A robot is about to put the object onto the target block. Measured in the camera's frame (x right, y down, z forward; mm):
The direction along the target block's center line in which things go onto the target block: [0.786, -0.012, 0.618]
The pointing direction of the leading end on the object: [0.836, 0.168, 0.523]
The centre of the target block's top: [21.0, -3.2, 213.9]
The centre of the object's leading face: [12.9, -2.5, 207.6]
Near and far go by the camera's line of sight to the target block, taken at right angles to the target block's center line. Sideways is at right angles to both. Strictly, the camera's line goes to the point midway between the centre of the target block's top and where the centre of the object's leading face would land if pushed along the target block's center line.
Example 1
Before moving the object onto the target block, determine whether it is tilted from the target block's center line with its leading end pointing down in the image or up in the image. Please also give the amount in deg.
10° down
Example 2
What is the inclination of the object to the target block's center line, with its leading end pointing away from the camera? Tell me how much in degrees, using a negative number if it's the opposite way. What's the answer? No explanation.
-6
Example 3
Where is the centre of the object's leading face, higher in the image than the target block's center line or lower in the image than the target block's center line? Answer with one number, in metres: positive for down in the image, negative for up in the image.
+0.0005
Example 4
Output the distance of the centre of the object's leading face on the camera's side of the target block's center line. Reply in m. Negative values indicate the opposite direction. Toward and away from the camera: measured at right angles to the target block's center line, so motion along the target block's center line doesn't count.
-0.0001
